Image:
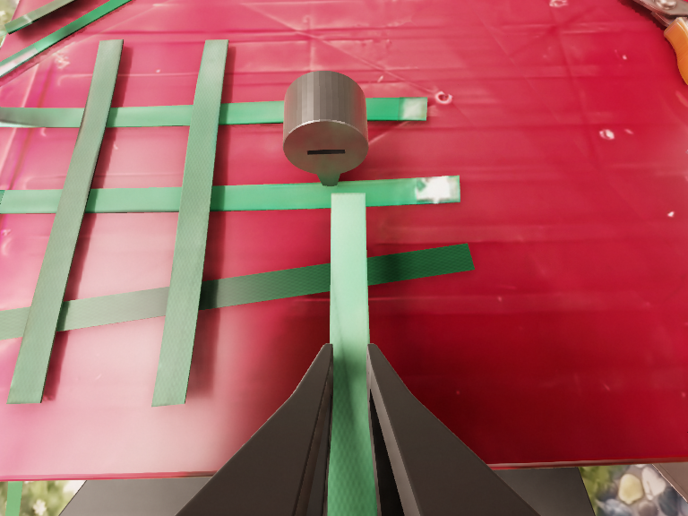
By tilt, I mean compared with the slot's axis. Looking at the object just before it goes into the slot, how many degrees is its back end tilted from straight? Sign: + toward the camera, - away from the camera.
+5°

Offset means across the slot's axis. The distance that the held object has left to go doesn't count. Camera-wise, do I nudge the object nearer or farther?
nearer

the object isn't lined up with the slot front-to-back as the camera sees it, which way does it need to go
forward, toward the camera

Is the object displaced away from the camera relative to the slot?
Yes

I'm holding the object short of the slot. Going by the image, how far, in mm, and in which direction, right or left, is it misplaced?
10.0 mm, right

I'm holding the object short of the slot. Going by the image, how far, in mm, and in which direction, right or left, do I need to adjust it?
10.0 mm, left
